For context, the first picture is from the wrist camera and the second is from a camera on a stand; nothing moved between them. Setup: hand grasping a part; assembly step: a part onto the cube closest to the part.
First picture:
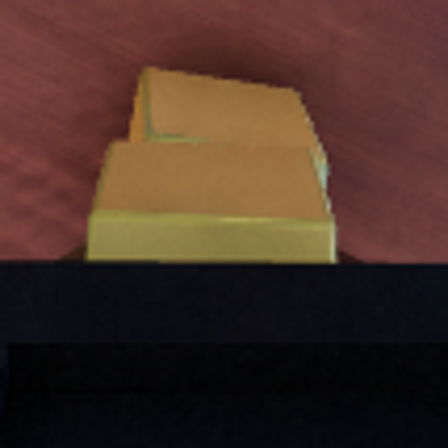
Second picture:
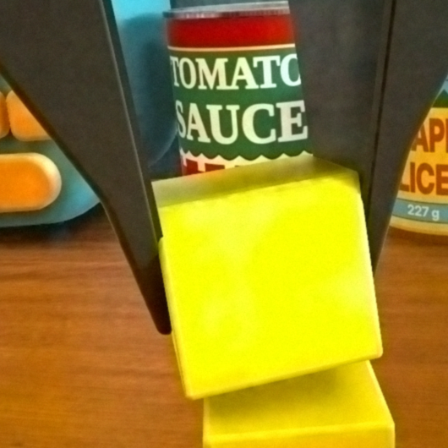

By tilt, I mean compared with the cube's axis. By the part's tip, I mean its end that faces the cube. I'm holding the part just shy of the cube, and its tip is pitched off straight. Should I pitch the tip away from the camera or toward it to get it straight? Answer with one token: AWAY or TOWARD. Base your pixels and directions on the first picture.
TOWARD
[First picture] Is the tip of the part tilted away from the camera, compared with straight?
Yes
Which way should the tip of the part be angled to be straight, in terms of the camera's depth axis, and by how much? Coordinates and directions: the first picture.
Toward the camera, 7°
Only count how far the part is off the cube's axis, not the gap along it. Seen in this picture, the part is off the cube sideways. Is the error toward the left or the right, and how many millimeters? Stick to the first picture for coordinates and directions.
Toward the left, 2.1 mm
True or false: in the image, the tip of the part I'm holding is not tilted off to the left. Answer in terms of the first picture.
True
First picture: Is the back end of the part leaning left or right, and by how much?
Left, 3°
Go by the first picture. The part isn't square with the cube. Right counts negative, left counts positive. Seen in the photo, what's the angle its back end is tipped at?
3°
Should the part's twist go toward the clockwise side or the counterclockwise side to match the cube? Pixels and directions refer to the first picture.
clockwise
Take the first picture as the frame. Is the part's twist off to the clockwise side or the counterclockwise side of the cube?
counterclockwise
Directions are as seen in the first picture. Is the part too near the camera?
Yes
